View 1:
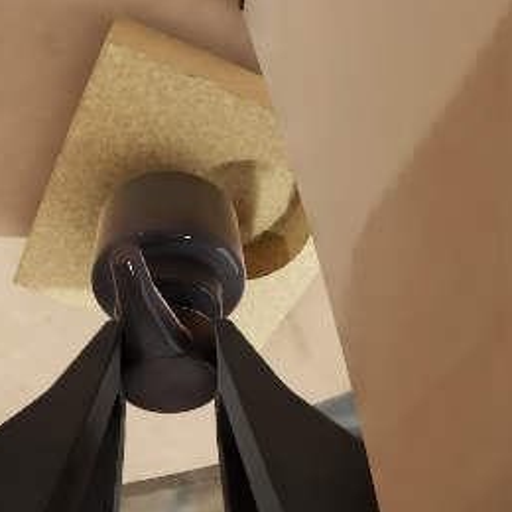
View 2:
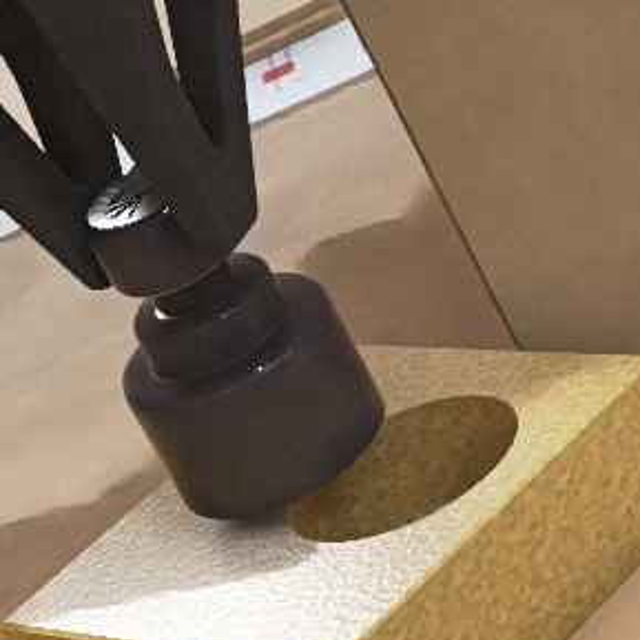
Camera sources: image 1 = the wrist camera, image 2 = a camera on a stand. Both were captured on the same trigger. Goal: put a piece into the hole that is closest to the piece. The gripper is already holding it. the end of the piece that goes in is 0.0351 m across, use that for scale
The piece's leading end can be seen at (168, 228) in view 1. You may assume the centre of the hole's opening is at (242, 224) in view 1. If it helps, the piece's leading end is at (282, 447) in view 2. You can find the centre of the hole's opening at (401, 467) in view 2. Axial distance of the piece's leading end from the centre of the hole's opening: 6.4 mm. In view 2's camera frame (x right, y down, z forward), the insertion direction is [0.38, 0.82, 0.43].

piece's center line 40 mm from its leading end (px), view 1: (168, 351)
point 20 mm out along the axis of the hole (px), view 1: (250, 270)
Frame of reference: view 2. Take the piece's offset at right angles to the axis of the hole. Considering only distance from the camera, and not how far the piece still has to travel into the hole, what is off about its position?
It is too far from the camera
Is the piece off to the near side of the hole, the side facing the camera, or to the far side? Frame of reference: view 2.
far
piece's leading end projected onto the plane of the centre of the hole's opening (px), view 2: (299, 480)
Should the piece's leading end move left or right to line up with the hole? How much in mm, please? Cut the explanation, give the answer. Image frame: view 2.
right, 15.1 mm
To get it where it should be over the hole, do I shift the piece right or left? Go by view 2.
right
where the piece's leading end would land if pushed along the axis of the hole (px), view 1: (168, 215)
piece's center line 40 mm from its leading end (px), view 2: (169, 241)
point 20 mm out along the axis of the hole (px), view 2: (348, 360)
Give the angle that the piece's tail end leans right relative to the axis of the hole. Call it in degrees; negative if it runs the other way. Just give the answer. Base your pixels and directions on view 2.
-1
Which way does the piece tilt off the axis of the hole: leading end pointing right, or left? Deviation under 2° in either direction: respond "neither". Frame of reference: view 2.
neither
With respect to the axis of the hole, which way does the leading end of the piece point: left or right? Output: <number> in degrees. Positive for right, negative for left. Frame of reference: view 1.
-1
